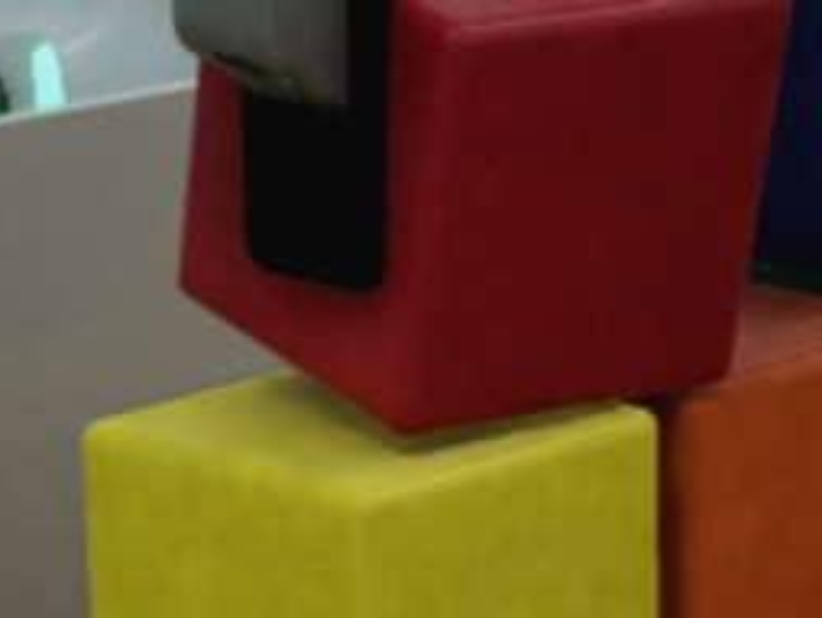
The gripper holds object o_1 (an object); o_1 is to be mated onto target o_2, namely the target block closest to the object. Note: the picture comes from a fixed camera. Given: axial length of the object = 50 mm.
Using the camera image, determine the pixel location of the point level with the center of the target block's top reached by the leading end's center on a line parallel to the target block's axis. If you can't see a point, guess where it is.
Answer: (448,380)

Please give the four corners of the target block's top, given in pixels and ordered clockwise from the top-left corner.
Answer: (75,422), (372,343), (662,408), (359,498)

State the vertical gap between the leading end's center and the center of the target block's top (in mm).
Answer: 5.3

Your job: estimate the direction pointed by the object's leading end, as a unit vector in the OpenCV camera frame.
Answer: [-0.07, 0.89, 0.44]

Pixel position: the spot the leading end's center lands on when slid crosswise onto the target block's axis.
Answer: (365,372)

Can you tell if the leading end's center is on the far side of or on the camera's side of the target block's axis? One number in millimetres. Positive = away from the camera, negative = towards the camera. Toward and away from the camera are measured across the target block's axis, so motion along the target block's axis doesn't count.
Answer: 15.0

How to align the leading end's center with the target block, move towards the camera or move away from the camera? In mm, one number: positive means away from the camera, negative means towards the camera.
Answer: -15.0

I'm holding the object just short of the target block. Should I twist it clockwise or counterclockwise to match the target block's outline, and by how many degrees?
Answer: Counterclockwise, 9 degrees.

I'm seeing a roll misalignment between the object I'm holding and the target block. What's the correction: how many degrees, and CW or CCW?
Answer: 9° CCW

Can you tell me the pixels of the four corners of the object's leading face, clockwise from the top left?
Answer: (170,293), (490,244), (733,385), (400,445)

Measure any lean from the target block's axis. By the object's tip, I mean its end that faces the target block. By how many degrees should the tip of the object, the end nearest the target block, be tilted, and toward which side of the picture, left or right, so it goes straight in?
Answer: 8° to the right

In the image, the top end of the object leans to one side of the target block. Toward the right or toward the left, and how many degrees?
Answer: Toward the right, 8°

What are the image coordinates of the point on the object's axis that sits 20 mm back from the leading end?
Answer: (468,185)

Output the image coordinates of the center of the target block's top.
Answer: (366,415)

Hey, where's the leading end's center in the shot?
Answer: (448,338)

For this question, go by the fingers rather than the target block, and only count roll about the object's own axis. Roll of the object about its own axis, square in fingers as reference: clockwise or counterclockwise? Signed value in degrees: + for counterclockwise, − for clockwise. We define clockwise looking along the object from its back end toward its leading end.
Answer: -10

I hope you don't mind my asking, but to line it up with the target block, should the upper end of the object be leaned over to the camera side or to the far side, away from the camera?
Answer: Far side

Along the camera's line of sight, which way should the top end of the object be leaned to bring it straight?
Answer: Away from the camera

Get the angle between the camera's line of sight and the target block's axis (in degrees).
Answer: 75

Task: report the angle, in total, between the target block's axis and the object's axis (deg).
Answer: 11
